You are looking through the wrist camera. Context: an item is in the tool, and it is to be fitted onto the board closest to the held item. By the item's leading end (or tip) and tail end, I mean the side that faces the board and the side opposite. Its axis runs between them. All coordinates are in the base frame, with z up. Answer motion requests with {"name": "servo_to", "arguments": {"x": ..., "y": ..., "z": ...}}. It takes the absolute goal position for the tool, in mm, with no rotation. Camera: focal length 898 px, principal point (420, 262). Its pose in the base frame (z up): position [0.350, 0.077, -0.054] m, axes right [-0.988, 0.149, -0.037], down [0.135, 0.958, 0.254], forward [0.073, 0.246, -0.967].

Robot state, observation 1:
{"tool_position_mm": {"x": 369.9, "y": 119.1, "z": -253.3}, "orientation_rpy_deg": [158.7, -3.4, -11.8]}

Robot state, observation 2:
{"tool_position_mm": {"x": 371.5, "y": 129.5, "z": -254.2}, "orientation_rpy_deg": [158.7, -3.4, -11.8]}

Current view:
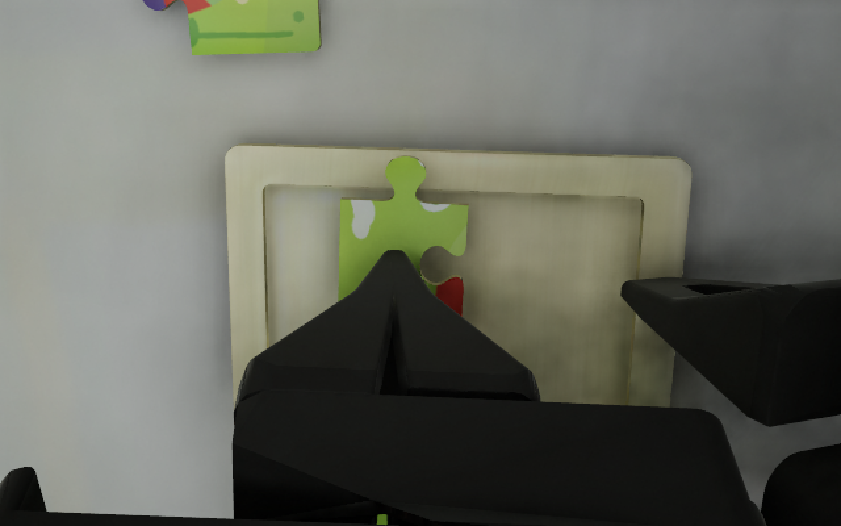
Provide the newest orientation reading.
[158.7, -3.4, -11.8]
